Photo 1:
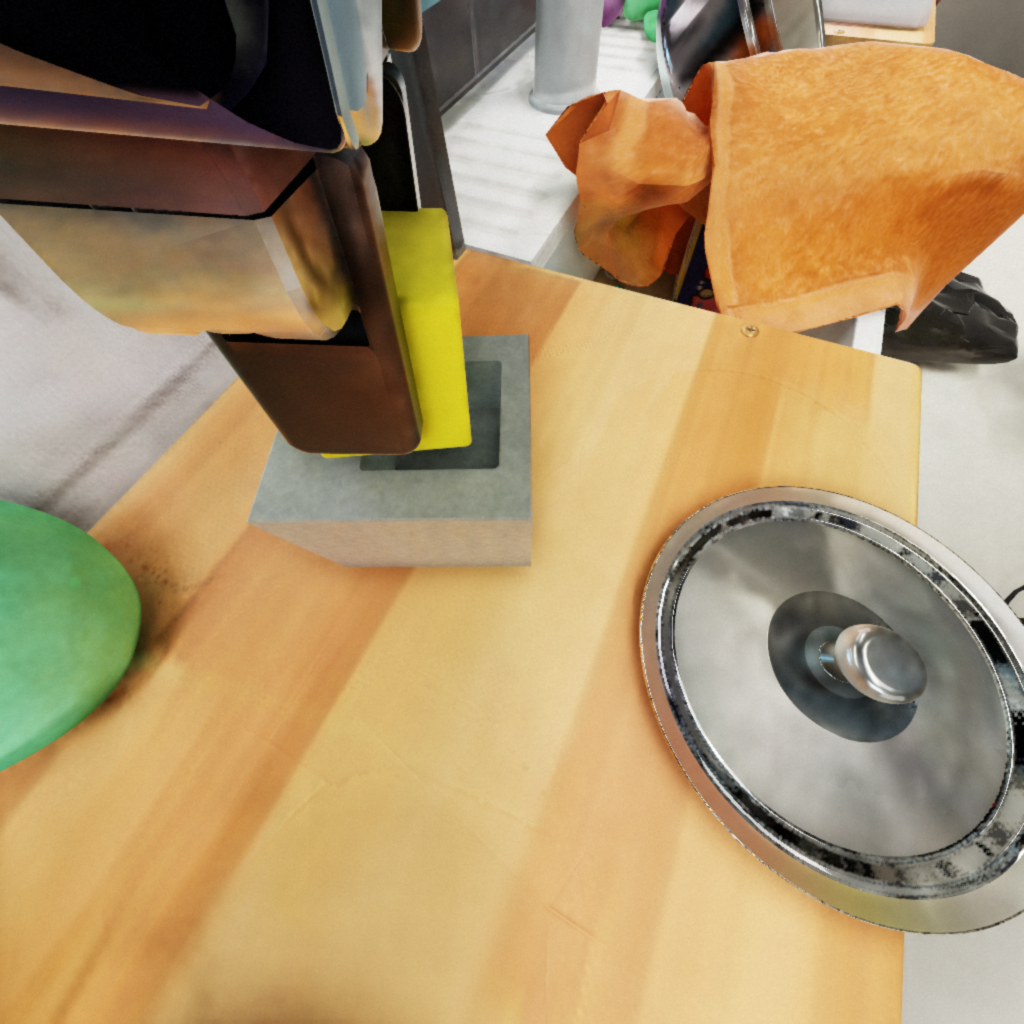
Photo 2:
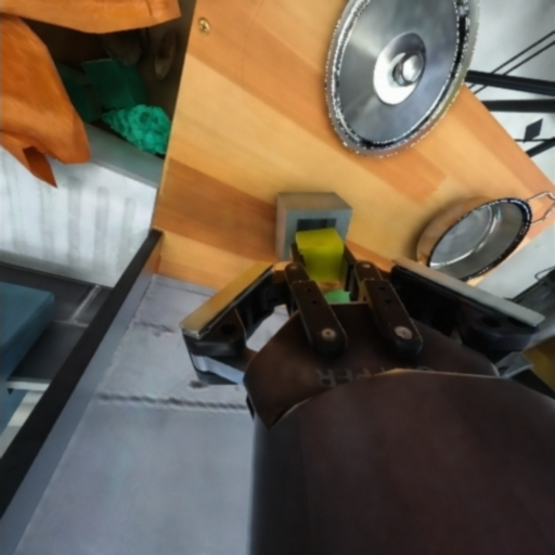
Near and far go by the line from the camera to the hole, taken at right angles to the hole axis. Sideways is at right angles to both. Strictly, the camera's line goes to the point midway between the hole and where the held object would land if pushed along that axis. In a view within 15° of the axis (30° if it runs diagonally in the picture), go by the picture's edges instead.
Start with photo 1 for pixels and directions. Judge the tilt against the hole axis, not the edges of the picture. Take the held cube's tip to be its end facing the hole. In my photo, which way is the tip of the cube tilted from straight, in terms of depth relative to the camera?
Toward the camera
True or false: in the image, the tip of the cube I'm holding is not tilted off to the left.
False
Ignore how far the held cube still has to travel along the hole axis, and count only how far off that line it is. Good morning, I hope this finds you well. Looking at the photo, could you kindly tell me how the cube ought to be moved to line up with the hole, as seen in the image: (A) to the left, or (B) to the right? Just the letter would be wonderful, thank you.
B
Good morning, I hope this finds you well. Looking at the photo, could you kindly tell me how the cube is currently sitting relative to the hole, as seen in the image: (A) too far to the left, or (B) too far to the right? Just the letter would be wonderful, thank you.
A
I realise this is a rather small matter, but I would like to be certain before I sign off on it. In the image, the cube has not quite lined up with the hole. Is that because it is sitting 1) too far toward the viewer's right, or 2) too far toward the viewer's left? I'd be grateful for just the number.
2
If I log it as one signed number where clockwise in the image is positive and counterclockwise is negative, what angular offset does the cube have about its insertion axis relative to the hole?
-9°
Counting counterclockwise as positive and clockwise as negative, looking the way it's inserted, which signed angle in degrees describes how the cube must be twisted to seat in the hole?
-9°
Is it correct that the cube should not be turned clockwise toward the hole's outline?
No
